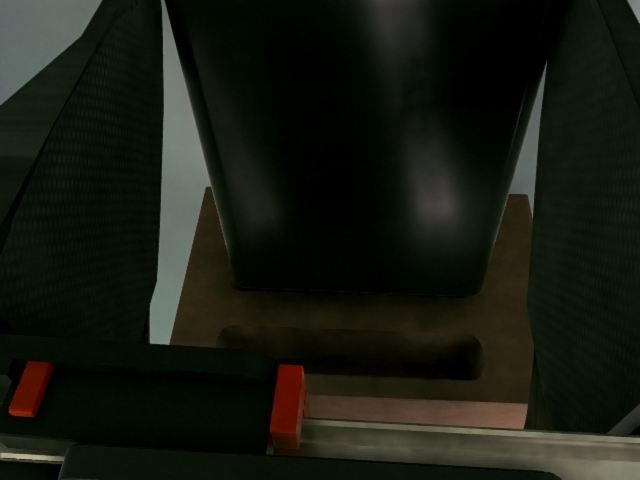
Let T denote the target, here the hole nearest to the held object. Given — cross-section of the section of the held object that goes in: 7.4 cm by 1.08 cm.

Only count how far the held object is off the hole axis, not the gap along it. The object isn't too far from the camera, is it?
No, it isn't.

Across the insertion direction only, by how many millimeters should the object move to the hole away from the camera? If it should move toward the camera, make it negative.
+7.4 mm

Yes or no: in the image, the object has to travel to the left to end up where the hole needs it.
Yes
